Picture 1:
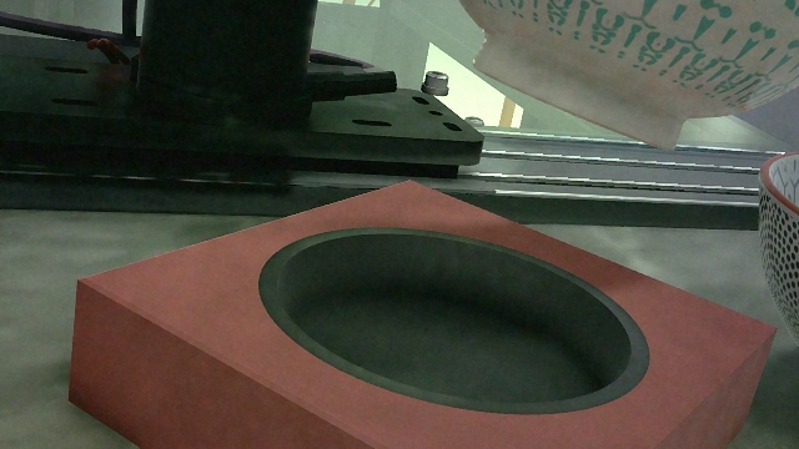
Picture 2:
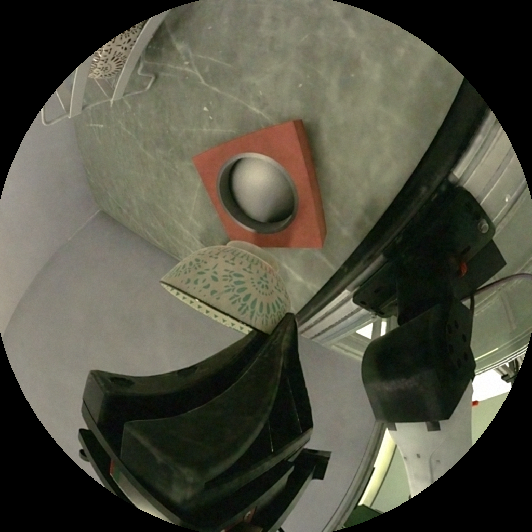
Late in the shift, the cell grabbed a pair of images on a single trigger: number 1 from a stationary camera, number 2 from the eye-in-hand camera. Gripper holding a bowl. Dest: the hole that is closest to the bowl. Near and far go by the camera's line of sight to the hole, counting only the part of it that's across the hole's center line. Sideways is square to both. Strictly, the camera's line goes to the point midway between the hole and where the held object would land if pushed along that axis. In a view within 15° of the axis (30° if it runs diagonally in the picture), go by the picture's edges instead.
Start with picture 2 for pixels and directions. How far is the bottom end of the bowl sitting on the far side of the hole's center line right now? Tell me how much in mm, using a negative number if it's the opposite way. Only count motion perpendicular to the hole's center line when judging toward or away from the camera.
+24.1

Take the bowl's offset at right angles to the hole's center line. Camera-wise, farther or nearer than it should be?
Farther

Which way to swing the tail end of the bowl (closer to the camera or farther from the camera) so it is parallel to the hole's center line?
closer

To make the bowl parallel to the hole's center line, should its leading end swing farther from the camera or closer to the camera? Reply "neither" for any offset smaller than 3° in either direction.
farther

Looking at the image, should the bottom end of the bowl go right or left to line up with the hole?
left

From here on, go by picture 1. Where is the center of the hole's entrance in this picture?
[454, 306]

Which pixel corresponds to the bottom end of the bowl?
[571, 108]

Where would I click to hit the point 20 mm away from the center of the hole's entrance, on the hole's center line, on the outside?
[472, 225]

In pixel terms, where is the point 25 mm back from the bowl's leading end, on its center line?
[613, 12]

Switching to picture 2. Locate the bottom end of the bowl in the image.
[252, 258]

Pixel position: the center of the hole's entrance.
[253, 197]

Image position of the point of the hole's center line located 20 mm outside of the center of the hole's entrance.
[243, 206]

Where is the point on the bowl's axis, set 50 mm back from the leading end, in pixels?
[227, 307]

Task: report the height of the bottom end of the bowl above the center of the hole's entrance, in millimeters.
41.0 mm

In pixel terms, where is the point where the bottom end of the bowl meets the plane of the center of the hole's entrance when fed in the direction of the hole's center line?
[269, 233]

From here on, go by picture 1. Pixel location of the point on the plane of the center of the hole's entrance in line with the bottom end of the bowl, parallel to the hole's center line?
[534, 258]

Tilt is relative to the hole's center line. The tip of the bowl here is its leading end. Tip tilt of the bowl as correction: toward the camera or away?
As correction, the tip should be tilted 10° away from the camera.

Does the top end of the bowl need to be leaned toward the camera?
Yes
